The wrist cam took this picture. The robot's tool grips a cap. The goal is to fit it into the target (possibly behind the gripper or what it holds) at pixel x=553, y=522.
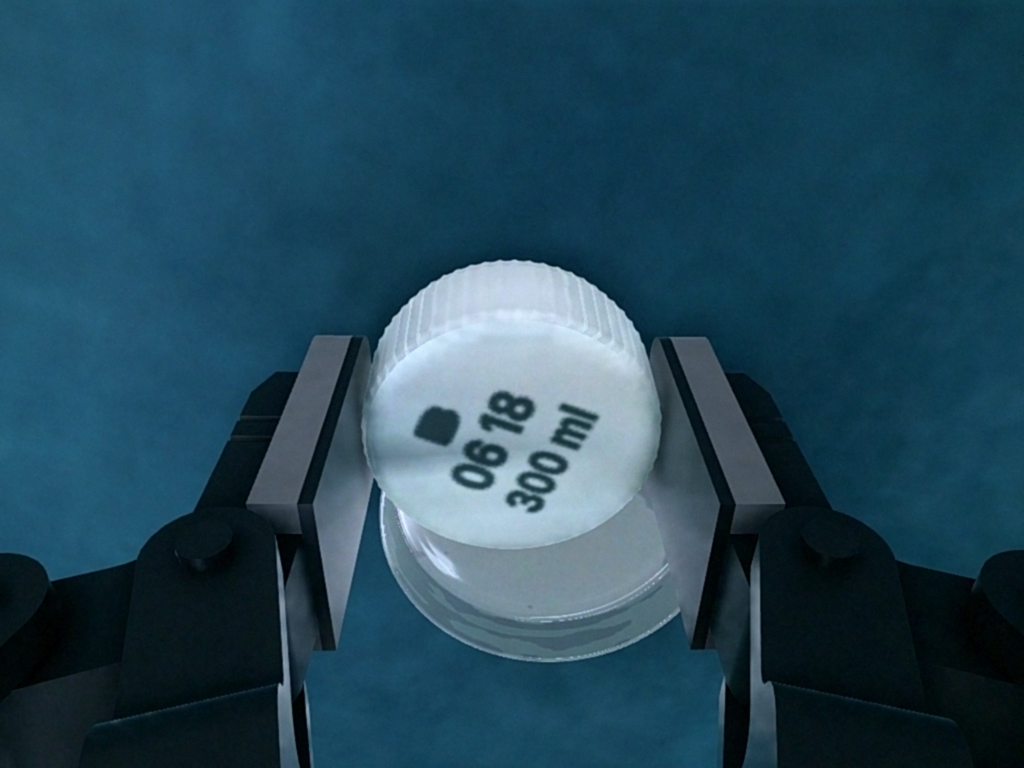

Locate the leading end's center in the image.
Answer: [510, 376]
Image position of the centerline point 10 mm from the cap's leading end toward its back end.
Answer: [510, 415]
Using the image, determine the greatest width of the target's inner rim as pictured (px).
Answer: 338
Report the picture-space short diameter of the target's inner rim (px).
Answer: 291
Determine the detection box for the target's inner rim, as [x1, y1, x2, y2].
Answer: [385, 364, 721, 658]
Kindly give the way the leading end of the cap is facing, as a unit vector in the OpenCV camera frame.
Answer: [-0.01, -0.56, 0.83]
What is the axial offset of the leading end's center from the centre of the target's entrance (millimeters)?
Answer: 6.2
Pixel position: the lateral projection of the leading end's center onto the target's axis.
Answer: [556, 542]
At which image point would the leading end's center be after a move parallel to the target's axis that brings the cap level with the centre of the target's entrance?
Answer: [509, 362]
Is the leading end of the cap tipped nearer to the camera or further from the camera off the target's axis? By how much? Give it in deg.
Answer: 13° nearer
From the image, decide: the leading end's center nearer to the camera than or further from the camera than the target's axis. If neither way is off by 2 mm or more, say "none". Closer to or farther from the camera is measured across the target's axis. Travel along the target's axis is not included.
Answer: Nearer
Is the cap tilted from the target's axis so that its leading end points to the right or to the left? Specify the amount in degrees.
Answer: 1° right
